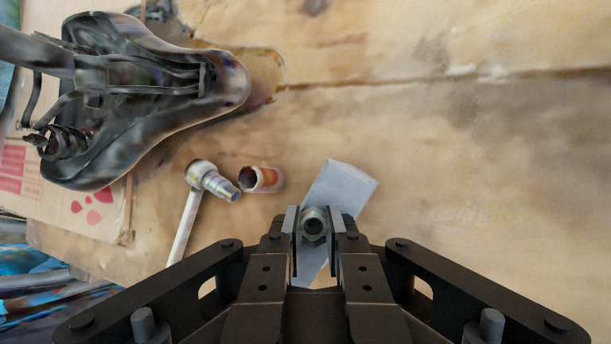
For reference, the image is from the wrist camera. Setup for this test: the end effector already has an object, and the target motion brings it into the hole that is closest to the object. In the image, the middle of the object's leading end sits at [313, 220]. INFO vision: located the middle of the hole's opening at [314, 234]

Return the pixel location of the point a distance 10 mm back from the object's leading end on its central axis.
[313, 226]

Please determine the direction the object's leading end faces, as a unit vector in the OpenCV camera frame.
[0.02, -0.16, 0.99]

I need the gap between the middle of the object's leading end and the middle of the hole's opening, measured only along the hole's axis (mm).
4 mm

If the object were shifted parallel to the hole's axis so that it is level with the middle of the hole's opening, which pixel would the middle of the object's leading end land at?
[313, 217]

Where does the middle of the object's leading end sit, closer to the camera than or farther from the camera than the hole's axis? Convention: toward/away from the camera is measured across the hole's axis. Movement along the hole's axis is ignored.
closer

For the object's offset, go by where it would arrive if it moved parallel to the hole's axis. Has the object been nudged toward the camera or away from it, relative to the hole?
Toward it

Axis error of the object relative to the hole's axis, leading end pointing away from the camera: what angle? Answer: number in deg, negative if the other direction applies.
3
